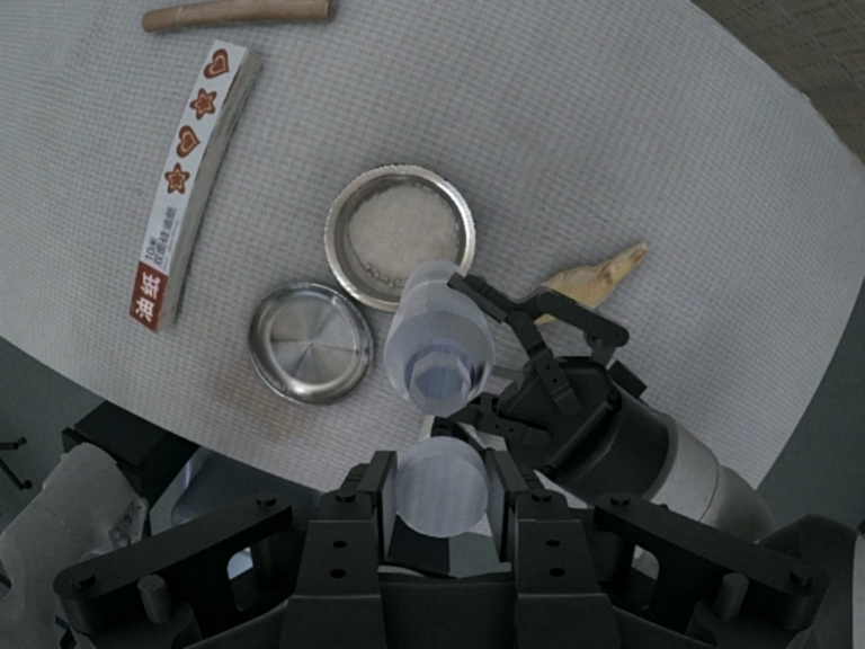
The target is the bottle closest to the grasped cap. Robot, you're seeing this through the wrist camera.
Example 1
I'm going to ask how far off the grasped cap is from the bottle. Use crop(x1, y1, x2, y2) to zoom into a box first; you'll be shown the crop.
crop(330, 290, 600, 560)
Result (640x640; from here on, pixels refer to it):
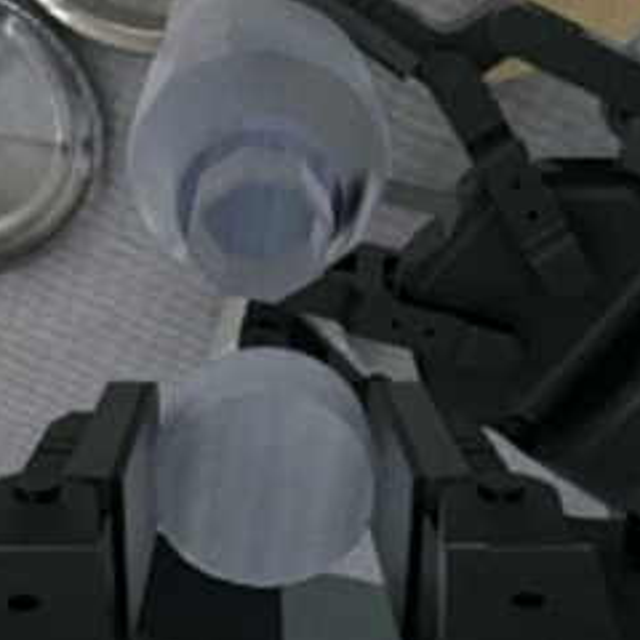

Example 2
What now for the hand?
Tilt the grasped cap's rear end 17.2° farther from the camera, pivoting on its leading end. Shift the grasped cap 15.3 mm closer to the camera. Then slide it straight on.
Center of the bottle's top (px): (260, 240)
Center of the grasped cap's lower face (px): (264, 446)
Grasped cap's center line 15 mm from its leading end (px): (264, 486)
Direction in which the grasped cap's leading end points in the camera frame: [0.02, -0.02, 1.00]
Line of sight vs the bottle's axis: 27.2°
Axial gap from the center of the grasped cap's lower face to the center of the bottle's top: 38.1 mm
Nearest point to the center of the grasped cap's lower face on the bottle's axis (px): (264, 363)
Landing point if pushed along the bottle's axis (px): (260, 315)
